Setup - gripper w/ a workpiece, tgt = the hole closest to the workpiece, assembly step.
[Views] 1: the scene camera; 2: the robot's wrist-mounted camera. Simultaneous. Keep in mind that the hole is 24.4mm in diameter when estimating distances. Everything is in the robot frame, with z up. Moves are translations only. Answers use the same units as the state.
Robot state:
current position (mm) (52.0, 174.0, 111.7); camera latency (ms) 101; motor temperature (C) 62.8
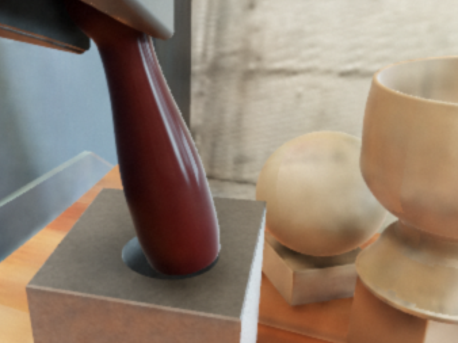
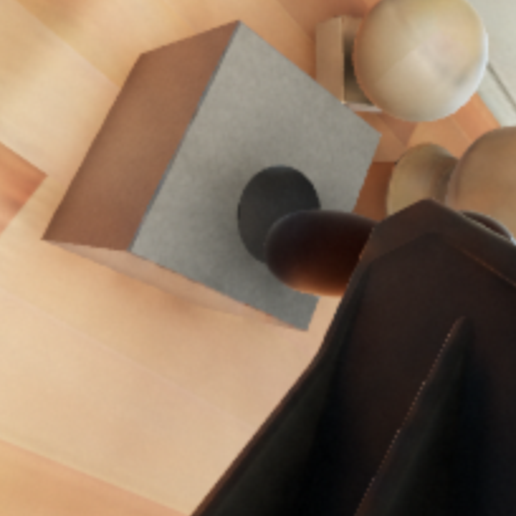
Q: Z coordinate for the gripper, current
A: 111.7 mm
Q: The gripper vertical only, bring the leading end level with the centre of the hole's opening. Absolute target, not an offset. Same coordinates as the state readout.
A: (52.0, 174.0, 108.1)
